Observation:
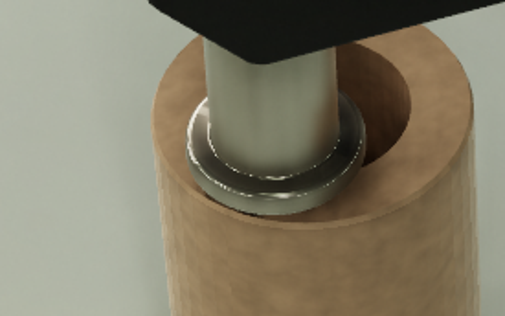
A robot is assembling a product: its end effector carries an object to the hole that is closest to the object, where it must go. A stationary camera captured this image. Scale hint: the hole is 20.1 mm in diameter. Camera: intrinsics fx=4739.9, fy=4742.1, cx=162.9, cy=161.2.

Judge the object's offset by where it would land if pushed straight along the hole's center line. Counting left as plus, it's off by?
4 mm
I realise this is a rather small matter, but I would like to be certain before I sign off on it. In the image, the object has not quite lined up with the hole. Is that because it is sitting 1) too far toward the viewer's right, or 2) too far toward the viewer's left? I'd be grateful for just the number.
2
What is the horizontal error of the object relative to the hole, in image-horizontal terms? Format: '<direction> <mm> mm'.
left 4 mm
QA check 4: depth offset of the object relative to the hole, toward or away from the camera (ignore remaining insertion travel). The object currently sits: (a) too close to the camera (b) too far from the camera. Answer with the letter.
a
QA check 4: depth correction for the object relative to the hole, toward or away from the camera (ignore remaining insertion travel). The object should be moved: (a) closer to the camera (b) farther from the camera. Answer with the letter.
b
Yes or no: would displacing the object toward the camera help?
No
